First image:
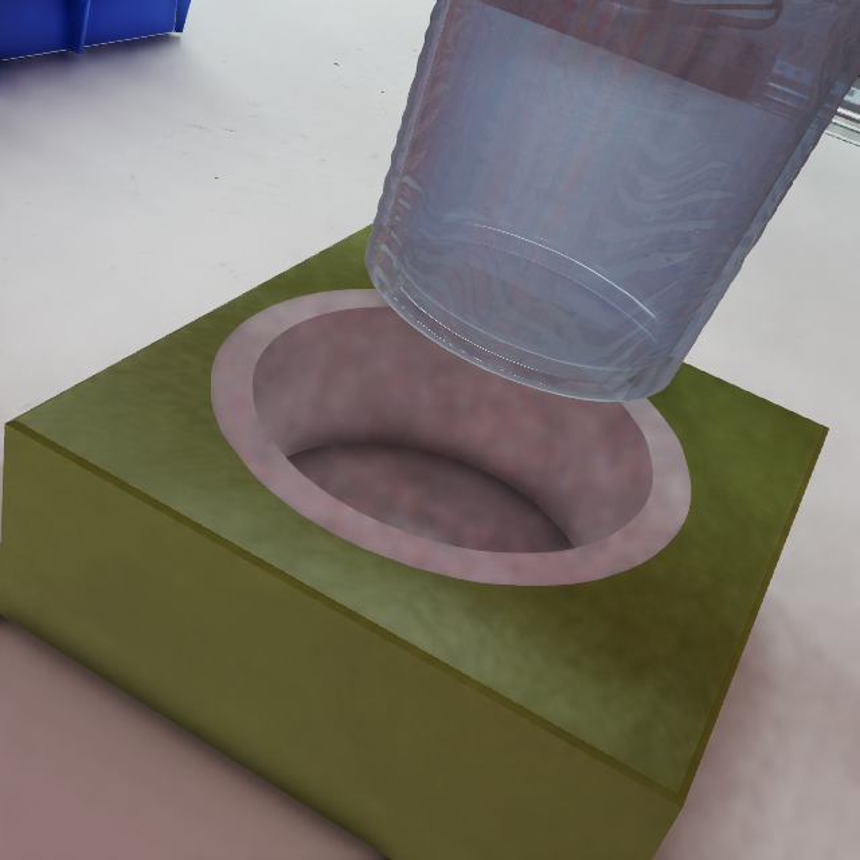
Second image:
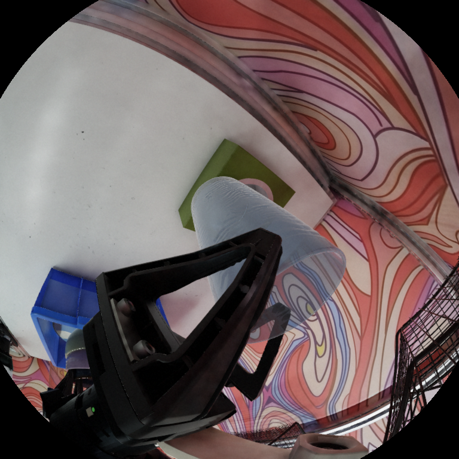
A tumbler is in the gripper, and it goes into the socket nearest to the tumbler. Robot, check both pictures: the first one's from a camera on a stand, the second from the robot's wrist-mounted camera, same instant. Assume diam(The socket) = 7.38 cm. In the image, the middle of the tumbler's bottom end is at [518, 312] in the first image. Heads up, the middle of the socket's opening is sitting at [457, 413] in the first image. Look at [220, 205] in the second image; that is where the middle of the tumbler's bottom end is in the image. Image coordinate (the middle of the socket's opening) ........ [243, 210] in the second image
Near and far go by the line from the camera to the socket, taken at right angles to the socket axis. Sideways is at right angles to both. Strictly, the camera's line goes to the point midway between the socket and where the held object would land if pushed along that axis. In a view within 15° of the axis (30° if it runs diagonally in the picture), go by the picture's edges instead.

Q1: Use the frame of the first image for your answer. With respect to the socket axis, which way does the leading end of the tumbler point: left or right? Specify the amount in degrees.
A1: left, 5°
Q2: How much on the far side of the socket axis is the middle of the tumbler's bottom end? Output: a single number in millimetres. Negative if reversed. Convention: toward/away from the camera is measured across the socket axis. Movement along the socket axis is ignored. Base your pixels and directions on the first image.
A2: 36.5
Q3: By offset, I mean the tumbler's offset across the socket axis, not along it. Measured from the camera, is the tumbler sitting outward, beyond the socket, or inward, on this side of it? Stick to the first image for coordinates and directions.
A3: Outward
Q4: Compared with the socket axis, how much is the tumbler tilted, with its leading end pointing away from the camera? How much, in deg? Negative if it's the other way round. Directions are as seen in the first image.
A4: -5
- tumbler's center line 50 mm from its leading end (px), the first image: [620, 78]
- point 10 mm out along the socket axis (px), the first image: [471, 367]
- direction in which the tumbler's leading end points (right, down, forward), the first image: [-0.33, 0.81, 0.48]
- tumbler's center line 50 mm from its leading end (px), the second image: [236, 227]
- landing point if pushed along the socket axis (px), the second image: [219, 203]
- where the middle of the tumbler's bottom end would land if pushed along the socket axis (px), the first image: [512, 332]
